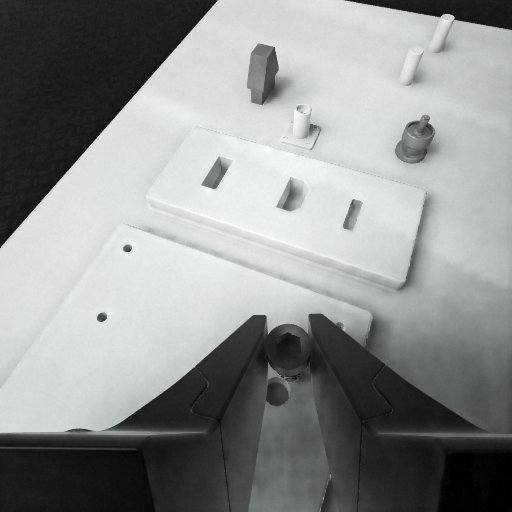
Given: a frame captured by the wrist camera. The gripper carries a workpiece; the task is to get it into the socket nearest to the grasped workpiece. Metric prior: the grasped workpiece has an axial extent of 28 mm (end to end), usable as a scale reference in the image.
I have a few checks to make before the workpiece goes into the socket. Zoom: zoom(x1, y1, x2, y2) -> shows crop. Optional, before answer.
zoom(240, 310, 350, 420)
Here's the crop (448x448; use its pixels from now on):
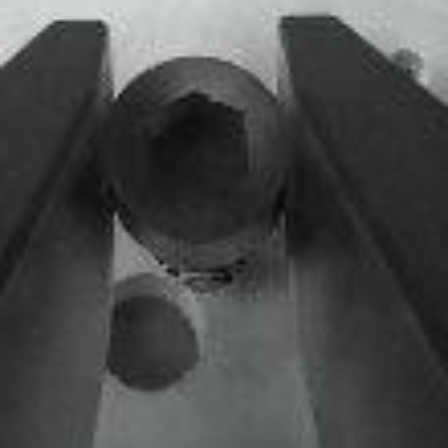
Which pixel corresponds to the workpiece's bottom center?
(200,241)
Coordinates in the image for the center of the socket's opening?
(149,330)
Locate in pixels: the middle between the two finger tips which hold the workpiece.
(180,86)
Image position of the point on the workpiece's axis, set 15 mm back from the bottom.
(198,195)
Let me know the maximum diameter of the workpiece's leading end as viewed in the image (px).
102
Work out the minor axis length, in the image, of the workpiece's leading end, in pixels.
98
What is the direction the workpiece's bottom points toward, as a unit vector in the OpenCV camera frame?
[0.09, 0.50, 0.86]
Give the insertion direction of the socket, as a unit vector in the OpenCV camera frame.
[0.03, 0.50, 0.87]
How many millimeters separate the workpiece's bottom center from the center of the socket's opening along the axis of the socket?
Hard to tell from nearly end-on: about 0 to 6 mm. A look from the side would help.
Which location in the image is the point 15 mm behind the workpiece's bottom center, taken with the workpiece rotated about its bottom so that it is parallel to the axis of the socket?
(211,195)
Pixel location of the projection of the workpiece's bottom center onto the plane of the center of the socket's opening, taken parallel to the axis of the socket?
(200,244)
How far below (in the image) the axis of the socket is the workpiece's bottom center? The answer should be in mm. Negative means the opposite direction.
-6.8
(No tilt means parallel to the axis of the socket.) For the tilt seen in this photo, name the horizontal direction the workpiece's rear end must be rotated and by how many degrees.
Right, 3.6°
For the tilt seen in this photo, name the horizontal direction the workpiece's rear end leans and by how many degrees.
Left, 3.6°
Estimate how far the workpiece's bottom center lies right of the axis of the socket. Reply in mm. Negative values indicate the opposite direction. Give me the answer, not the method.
4.5
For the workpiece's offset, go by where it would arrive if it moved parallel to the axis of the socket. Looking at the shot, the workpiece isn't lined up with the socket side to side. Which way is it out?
Right
